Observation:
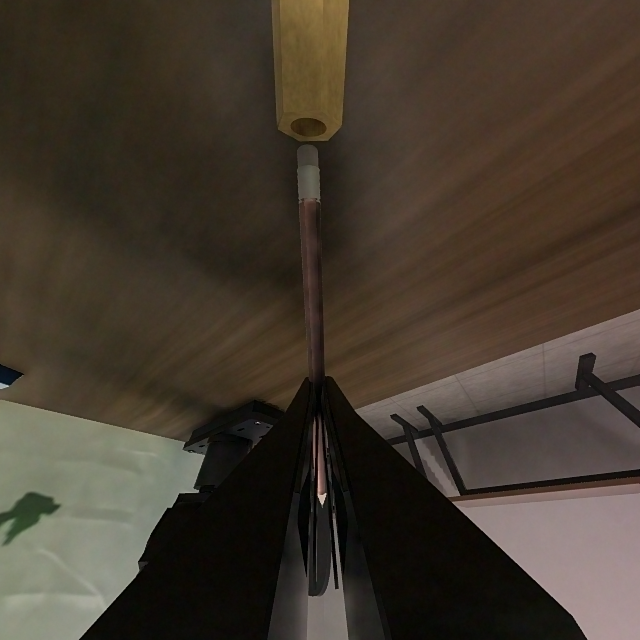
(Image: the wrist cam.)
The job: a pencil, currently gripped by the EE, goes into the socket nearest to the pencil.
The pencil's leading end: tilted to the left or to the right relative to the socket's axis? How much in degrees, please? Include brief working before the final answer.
Leading end at [307, 148]
50 mm back along its center line: [313, 298]
If it were straight, that would be at [306, 295]
The difference has a component of 6.6 px to the right
At about 2.37 px/mm, that's 6.6 / 2.37 = 2.8 mm
Its back end leans asin(2.8 / 50) = 3° that way, so its leading end points to the left
So: left, 3°
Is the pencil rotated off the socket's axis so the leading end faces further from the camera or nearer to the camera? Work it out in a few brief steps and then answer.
Leading end at [307, 148]
50 mm back along its center line: [313, 298]
If it were straight, that would be at [306, 295]
The difference has a component of 3.1 px nearer to the camera
At about 0.68 px/mm, that's 3.1 / 0.68 = 4.6 mm
Its back end leans asin(4.6 / 50) = 5° that way, so its leading end points further from the camera
So: further
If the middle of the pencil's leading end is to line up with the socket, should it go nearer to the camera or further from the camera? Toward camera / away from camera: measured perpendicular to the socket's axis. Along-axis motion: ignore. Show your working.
Leading end at [307, 148], socket at [308, 128]
Gap along the axis ≈ 4.0 mm
Pushed straight in, it lands at [307, 132]
Its miss has a component of 4.9 px further from the camera
Scale that way ≈ 1.62 px/mm
Offset = 4.9 / 1.62 = 3.0 mm
So: nearer
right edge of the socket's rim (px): [326, 129]
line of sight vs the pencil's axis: 66°
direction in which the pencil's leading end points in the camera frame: [-0.03, -0.95, -0.31]
